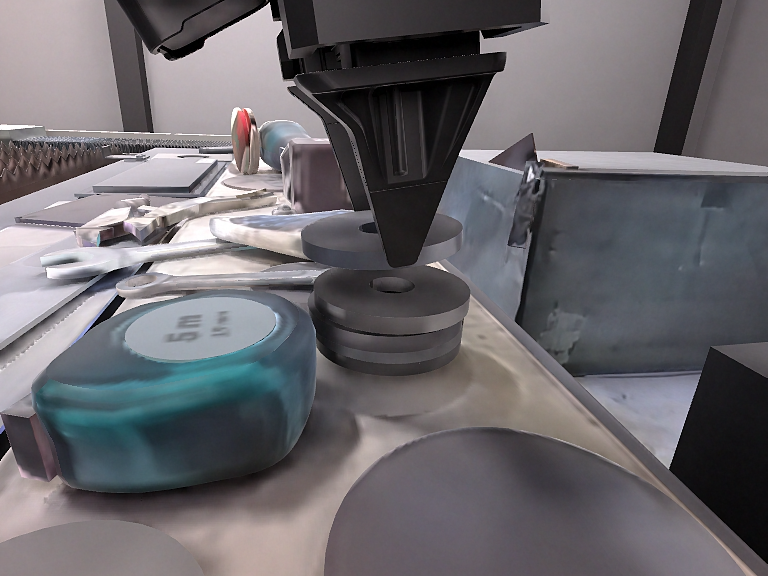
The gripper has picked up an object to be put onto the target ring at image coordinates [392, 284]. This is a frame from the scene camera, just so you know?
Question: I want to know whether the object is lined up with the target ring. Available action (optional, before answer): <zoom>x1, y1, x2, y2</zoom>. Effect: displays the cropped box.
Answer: <zoom>200, 80, 560, 440</zoom>
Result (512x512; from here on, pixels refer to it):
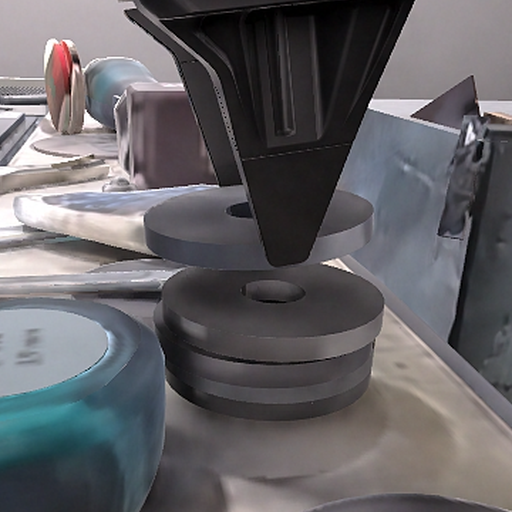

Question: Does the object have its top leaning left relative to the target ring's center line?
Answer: Yes

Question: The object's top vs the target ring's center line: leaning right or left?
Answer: Left

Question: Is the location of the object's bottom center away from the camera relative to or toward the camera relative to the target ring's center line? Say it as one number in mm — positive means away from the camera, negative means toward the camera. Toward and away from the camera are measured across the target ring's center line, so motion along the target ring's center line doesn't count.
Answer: 3.4

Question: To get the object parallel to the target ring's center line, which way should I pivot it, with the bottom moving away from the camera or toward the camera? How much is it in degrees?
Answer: Toward, 1°
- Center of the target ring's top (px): (273, 291)
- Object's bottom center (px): (259, 231)
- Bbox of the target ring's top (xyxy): [161, 257, 385, 338]
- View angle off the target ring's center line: 69°
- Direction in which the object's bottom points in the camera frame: [0.04, 0.92, 0.38]
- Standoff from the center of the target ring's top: 19.4 mm
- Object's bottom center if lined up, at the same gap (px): (276, 235)
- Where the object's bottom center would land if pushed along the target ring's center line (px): (256, 286)
